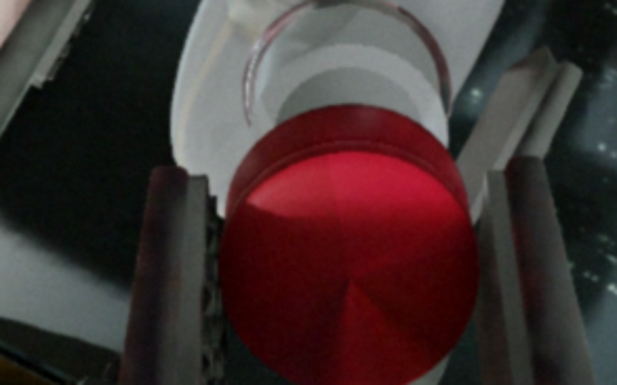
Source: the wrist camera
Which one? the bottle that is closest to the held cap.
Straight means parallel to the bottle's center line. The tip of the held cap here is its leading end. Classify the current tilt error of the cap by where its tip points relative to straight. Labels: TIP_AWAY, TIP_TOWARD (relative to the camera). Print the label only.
TIP_AWAY

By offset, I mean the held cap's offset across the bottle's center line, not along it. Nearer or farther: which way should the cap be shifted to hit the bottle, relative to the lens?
Nearer

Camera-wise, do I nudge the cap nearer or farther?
nearer

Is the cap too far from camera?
Yes
